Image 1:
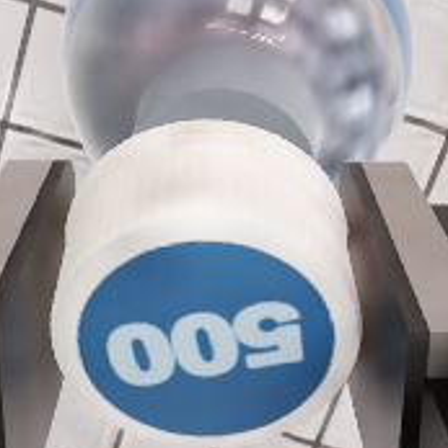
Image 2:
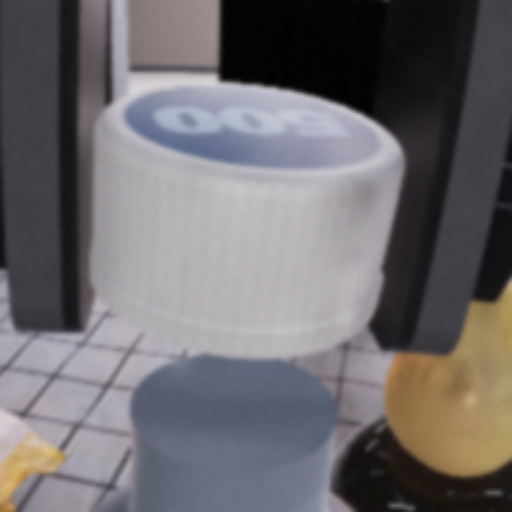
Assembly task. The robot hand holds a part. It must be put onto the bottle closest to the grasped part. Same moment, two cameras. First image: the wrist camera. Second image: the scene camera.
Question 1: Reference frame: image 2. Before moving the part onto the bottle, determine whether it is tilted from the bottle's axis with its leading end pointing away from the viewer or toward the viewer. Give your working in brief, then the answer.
If it were straight, the part would be seen about 67° from end-on
It's seen about 60° from end-on
Its rear end leans 67 - 60 = 7° toward the viewer, so its leading end points away from the viewer
=> Away

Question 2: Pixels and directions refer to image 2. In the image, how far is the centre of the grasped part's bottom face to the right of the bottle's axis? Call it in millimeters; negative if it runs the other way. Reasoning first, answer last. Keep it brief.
Leading end at [234, 271], bottle at [234, 404]
Gap along the axis ≈ 17.1 mm
Pushed straight on, it lands at [229, 402]
Its miss has a component of 4.9 px to the left
Scale that way ≈ 8.35 px/mm
Offset = 4.9 / 8.35 = 0.6 mm
=> -0.6

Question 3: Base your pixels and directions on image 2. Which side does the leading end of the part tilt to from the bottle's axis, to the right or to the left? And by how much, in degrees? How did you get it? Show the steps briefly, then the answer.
Leading end at [234, 271]
10 mm back along its center line: [245, 186]
If it were straight, that would be at [237, 182]
The difference has a component of 7.6 px to the right
At about 9.87 px/mm, that's 7.6 / 9.87 = 0.8 mm
Its rear end leans asin(0.8 / 10) = 5° that way, so its leading end points to the left
=> Left, 5°

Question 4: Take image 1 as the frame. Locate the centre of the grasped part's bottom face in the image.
[206, 240]

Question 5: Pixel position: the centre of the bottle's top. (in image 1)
[220, 179]

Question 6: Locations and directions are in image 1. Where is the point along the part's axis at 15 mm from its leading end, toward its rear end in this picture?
[206, 330]

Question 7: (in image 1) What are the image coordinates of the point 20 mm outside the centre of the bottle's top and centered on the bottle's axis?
[209, 255]

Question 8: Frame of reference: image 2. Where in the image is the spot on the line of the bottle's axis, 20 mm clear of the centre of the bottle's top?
[241, 247]

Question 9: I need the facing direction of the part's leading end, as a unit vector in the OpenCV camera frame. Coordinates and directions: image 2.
[-0.07, 0.78, 0.62]

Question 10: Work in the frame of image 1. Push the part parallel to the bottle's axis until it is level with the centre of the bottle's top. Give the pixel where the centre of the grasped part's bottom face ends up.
[215, 176]

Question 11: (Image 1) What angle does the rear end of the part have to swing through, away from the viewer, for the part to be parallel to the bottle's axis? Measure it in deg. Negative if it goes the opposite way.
-7
